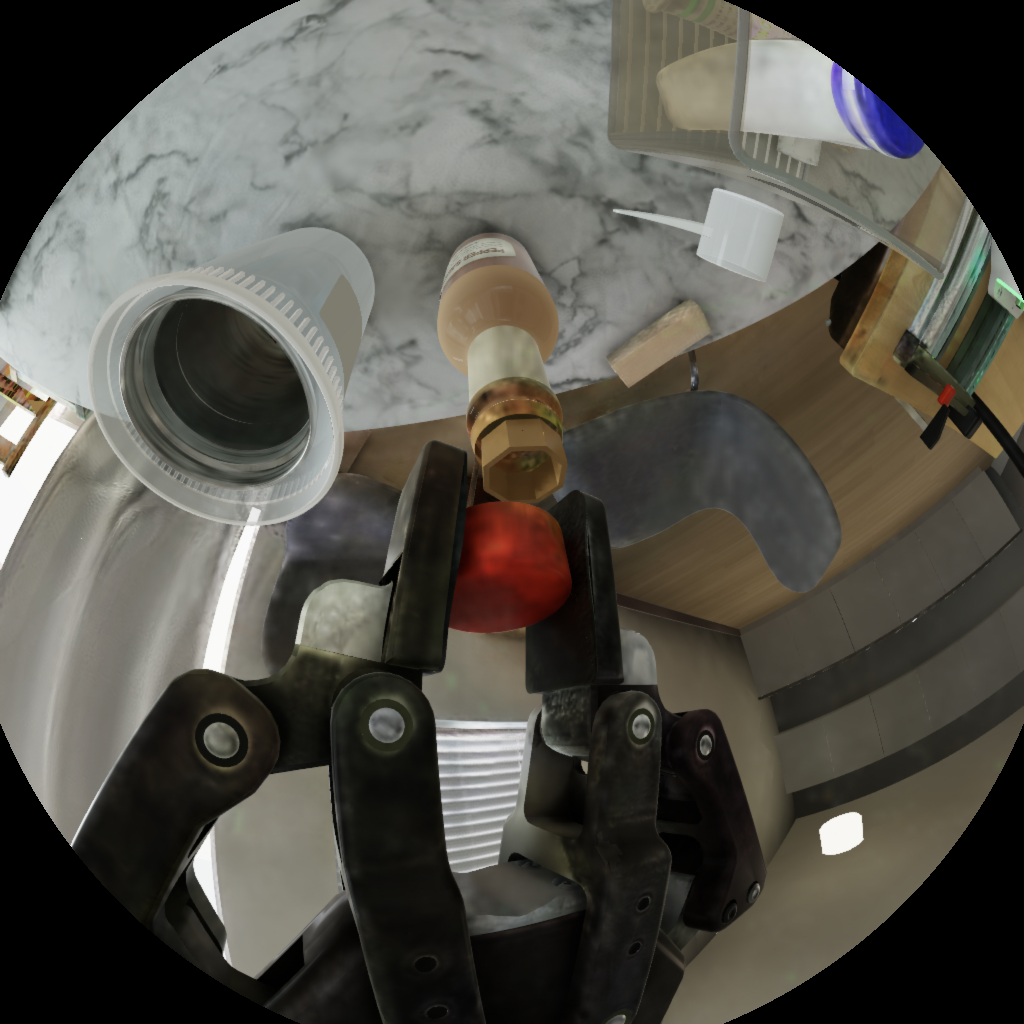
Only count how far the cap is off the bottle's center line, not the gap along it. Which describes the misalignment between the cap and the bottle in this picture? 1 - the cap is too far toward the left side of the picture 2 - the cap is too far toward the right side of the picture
1
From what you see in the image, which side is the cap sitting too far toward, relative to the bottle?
The left
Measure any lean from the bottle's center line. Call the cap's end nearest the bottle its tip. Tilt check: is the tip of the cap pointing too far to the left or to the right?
left
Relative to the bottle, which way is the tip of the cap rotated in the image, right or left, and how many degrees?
Left, 3 degrees
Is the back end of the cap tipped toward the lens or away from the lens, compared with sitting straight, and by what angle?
Toward the lens, 7°
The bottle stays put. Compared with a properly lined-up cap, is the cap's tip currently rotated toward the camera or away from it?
The tip is rotated 7° away from the camera.
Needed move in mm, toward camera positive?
-5.2 mm
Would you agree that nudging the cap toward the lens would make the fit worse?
Yes
